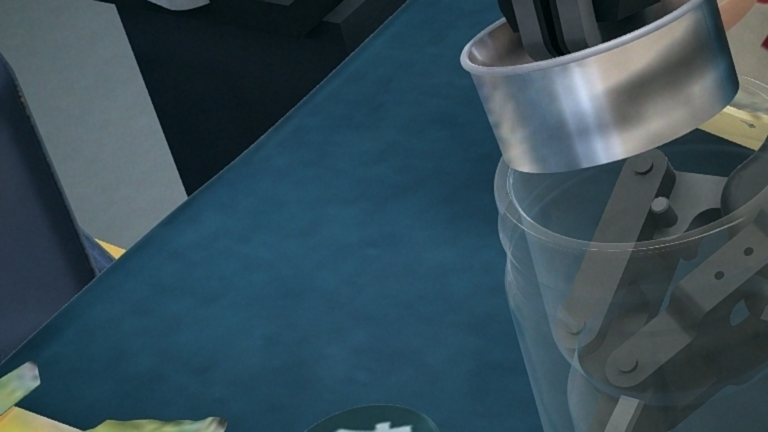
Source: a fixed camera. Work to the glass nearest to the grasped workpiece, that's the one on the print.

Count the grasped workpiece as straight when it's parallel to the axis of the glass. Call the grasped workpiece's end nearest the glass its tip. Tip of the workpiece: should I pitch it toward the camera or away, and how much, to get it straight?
Away, 16°
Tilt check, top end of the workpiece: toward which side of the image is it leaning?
Left
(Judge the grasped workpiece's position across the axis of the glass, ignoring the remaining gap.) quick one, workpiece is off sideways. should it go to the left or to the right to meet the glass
to the right
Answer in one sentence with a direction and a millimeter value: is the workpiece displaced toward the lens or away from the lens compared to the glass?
It is displaced 2 mm away from the lens.
